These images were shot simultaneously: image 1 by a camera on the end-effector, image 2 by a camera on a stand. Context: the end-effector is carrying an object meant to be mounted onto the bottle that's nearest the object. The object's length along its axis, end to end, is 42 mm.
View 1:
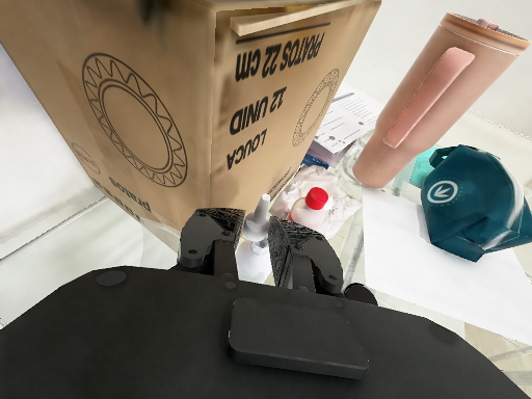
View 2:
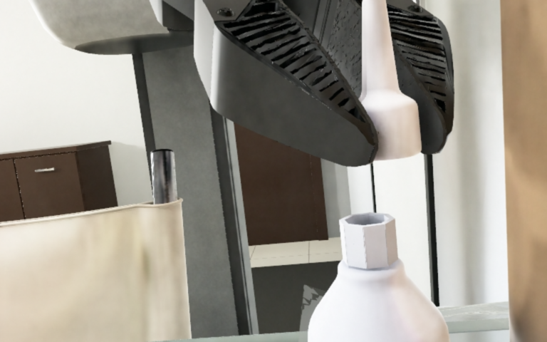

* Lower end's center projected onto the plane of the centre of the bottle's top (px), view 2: (389, 211)
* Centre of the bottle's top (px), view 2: (366, 219)
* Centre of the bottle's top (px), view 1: (262, 240)

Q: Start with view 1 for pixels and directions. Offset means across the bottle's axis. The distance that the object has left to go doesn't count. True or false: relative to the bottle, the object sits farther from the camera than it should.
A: False
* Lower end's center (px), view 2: (384, 156)
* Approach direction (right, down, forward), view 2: [0.11, 0.99, 0.13]
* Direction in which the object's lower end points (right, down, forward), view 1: [-0.21, 0.62, 0.75]
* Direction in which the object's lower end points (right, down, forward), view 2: [0.11, 0.98, 0.14]
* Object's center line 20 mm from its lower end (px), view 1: (259, 216)
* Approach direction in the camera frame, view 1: [-0.21, 0.62, 0.76]
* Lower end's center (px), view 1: (254, 231)
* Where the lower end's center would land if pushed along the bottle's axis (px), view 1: (251, 240)
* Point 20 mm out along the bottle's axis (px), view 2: (360, 145)
